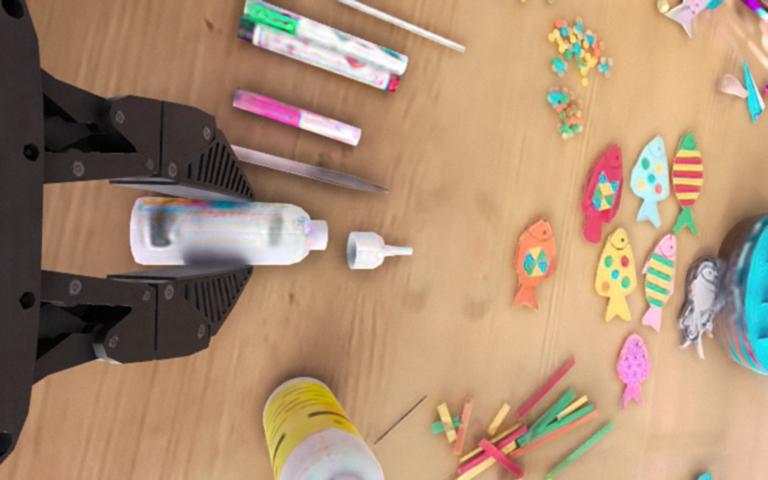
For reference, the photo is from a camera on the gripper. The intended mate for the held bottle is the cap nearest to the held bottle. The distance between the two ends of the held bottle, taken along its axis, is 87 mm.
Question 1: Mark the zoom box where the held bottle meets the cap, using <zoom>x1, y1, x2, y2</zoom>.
<zoom>180, 150, 390, 360</zoom>
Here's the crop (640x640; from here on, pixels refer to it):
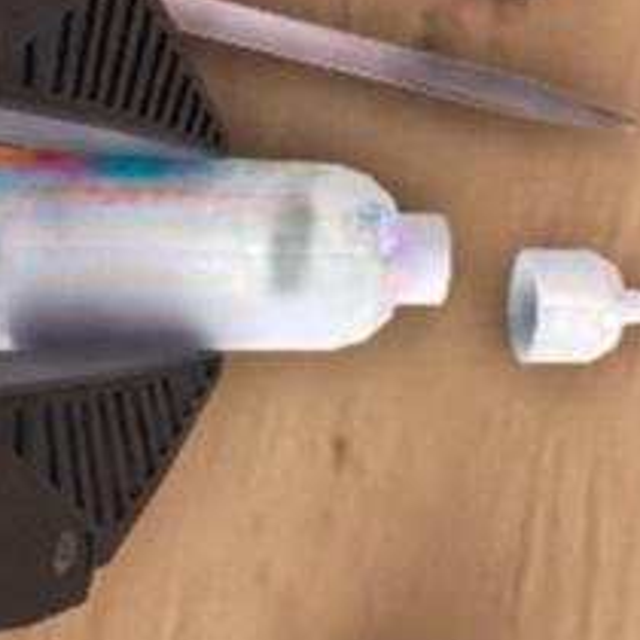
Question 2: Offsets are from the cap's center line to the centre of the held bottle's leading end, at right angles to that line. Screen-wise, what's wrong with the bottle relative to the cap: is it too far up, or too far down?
It's too far up on the screen.
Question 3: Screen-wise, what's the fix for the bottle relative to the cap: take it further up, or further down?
Take it further down on the screen.
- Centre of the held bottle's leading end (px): [439, 259]
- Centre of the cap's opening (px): [523, 305]
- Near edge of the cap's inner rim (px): [538, 306]
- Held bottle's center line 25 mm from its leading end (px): [291, 256]
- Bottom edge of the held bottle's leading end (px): [438, 304]
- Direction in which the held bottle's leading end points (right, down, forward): [0.93, 0.02, 0.37]
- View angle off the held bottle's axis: 77 degrees
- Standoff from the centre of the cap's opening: 15 mm
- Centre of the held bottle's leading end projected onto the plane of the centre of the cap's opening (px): [521, 262]
